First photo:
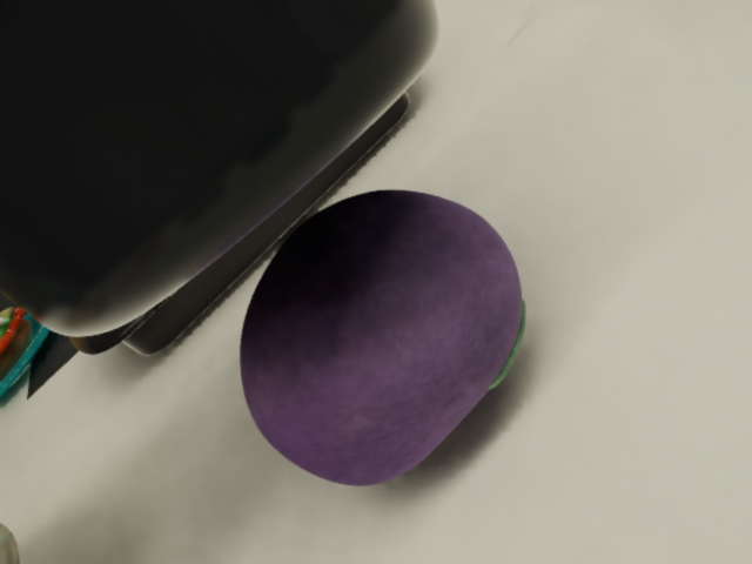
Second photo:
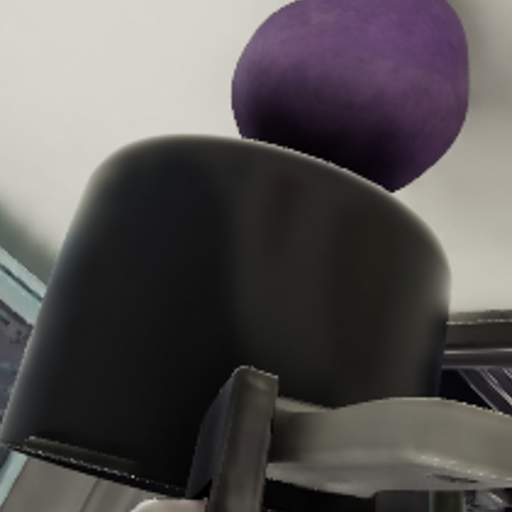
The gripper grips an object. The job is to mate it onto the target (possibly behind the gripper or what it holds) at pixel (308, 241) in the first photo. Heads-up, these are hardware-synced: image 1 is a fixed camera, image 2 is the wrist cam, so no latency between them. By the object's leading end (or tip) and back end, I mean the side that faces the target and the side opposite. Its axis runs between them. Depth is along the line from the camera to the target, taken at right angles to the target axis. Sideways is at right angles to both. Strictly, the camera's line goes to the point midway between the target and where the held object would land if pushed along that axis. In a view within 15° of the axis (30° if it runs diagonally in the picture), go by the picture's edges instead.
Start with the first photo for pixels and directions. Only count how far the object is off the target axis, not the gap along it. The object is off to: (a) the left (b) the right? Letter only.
b
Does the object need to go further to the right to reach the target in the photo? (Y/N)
N
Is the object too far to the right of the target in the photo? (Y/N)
Y
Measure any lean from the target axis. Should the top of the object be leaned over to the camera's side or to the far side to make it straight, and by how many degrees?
To the camera's side, 16 degrees.
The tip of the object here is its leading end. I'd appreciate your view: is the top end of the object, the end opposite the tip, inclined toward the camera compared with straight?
No
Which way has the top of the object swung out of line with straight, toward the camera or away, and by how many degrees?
Away from the camera, 16°
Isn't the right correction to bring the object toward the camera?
Yes
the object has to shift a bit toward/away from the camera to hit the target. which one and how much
toward, 3.4 mm
